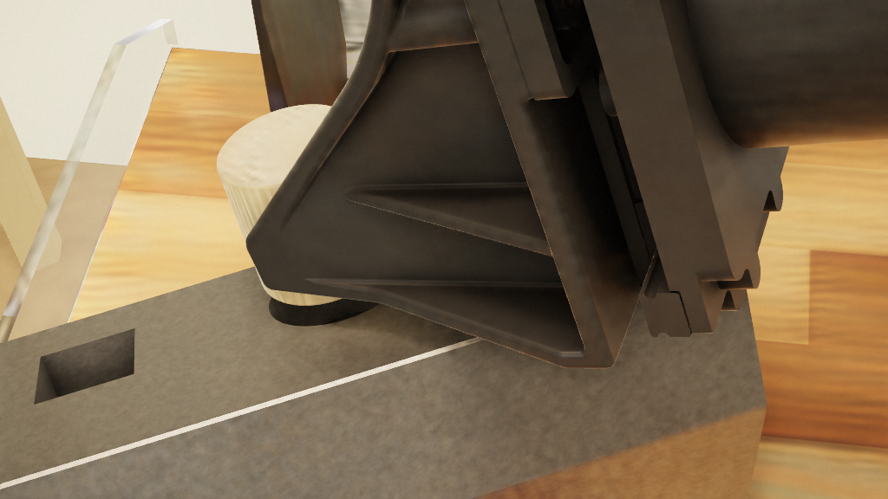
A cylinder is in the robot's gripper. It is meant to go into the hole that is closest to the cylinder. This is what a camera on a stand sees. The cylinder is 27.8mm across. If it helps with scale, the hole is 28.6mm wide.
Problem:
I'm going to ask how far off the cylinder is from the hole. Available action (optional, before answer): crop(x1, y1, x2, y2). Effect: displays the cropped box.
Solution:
crop(180, 60, 510, 390)
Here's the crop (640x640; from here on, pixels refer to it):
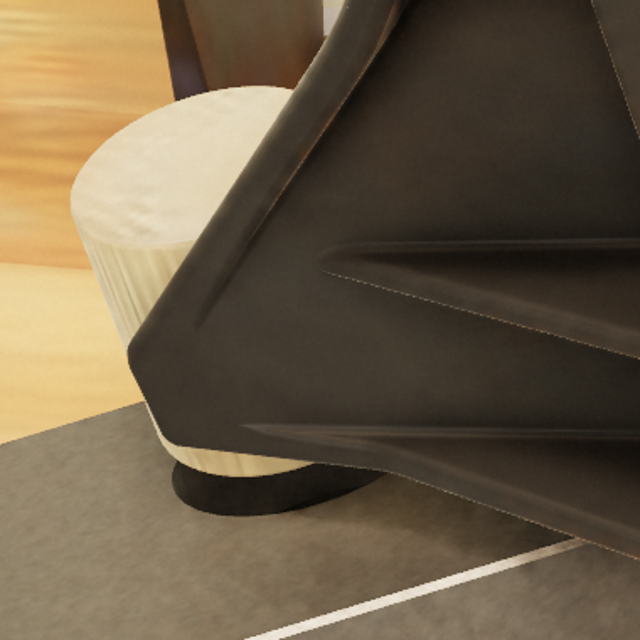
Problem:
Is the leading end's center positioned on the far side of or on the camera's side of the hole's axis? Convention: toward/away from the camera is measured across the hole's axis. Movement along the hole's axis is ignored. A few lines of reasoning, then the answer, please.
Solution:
Leading end at (285, 392), hole at (303, 444)
Gap along the axis ≈ 5.4 mm
Pushed straight in, it lands at (299, 437)
Its miss has a component of 8.0 px away from the camera
Scale that way ≈ 4.12 px/mm
Offset = 8.0 / 4.12 = 1.9 mm
Final answer: Far side
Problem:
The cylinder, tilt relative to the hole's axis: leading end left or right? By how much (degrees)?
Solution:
Right, 2 deg
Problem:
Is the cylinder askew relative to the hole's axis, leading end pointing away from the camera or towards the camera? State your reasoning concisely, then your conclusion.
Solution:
If it were straight, the cylinder would be seen about 65° from end-on
It's seen about 55° from end-on
Its rear end leans 65 - 55 = 10° towards the camera, so its leading end points away from the camera
Final answer: Away
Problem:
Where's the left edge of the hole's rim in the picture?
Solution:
(172, 485)
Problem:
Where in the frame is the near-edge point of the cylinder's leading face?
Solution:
(309, 467)
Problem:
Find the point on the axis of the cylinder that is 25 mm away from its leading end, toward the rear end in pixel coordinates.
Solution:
(216, 199)
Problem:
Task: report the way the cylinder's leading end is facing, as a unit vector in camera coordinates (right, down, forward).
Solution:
[0.23, 0.78, 0.58]
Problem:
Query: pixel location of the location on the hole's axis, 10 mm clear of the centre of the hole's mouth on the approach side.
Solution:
(277, 361)
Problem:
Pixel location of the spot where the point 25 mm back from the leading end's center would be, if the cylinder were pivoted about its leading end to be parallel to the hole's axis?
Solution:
(217, 178)
